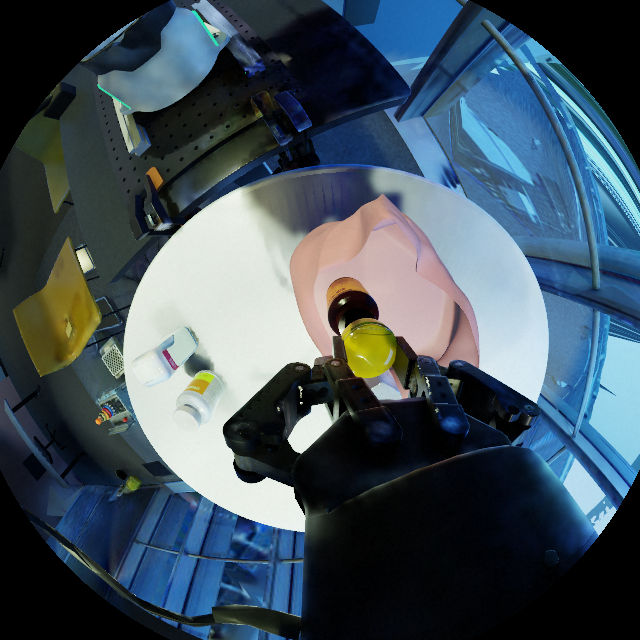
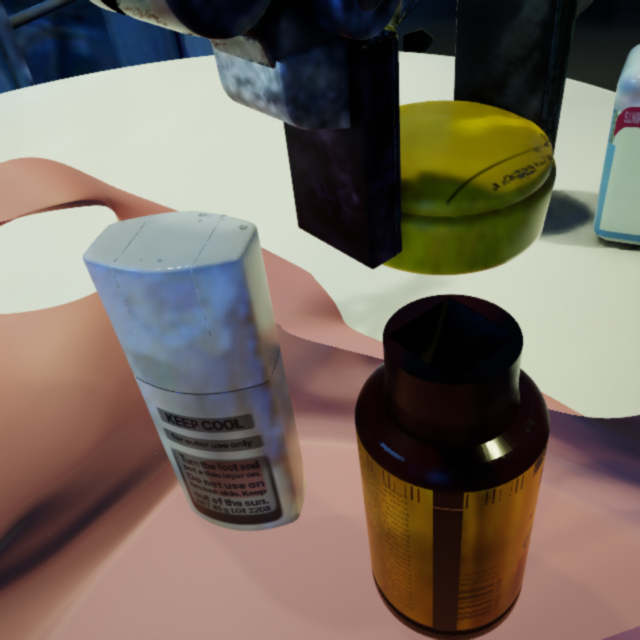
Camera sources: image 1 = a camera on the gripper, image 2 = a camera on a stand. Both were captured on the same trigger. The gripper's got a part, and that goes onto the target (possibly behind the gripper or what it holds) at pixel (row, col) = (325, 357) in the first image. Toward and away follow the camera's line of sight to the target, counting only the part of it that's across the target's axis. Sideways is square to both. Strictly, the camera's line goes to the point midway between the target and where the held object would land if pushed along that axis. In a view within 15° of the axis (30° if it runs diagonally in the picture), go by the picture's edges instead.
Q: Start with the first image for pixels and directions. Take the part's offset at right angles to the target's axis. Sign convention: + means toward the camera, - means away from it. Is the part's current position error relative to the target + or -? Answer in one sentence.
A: The error is -.
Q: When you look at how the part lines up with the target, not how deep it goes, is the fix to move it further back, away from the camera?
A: No
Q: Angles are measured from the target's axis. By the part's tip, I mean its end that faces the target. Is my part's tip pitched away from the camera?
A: Yes.
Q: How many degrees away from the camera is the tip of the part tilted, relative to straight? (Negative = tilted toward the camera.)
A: 3°
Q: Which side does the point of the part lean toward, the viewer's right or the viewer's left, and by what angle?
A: The viewer's left, 3°
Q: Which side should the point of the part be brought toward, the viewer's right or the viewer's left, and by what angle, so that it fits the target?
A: The viewer's right, 3°
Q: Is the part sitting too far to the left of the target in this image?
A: No
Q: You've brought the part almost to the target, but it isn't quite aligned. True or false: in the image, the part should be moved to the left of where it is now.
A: True
